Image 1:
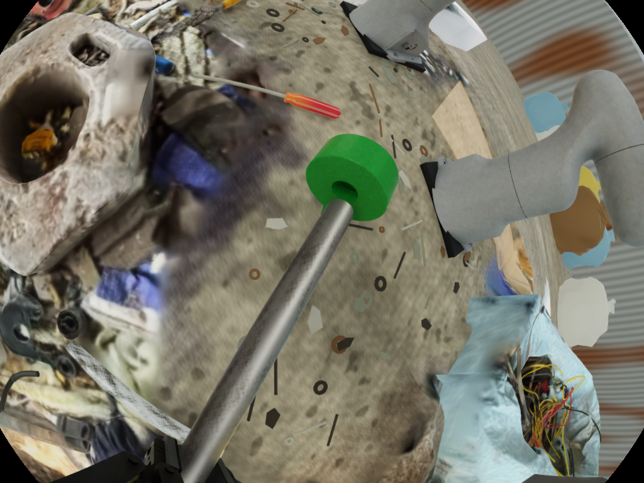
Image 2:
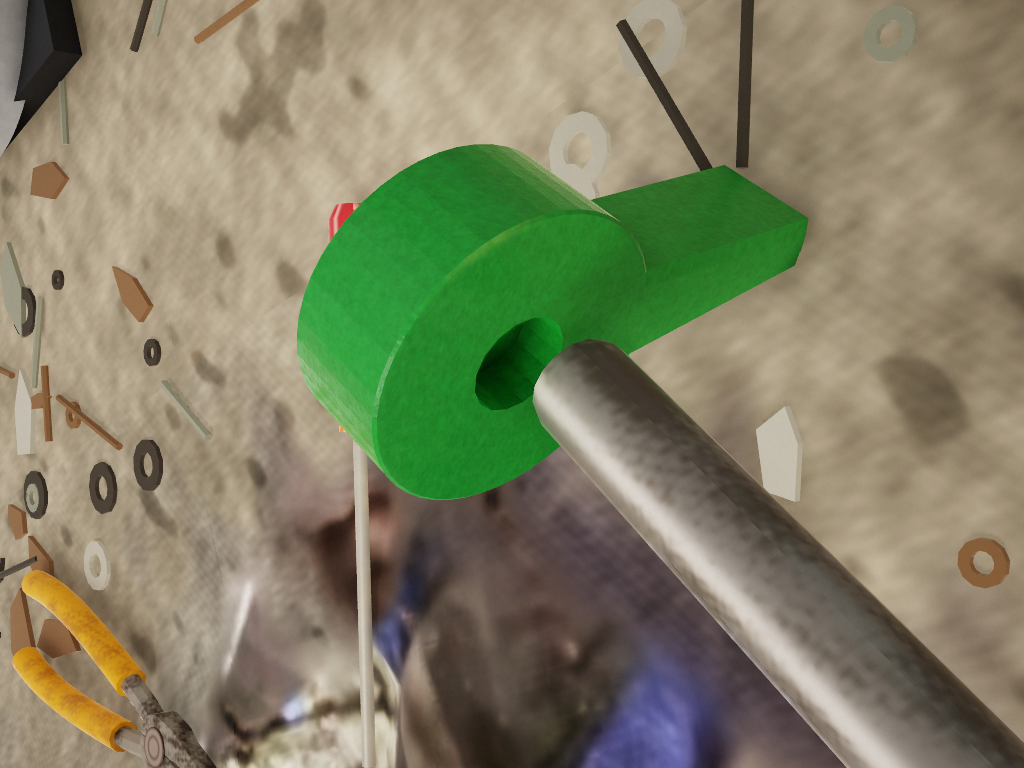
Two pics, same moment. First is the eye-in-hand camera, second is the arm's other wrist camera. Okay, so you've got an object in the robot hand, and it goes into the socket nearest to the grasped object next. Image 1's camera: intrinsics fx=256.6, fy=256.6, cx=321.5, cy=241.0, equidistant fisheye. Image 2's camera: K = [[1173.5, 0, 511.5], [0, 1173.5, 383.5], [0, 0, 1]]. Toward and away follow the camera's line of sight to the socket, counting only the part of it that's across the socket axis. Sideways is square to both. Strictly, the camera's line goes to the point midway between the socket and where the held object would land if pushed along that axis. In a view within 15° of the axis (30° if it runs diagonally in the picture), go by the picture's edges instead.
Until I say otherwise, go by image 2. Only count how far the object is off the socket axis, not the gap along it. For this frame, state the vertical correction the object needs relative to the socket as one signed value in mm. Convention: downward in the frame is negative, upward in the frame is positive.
-5.1 mm

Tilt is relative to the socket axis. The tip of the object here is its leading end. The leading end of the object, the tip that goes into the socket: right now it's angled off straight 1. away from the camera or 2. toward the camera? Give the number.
1

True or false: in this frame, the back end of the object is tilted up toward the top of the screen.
False
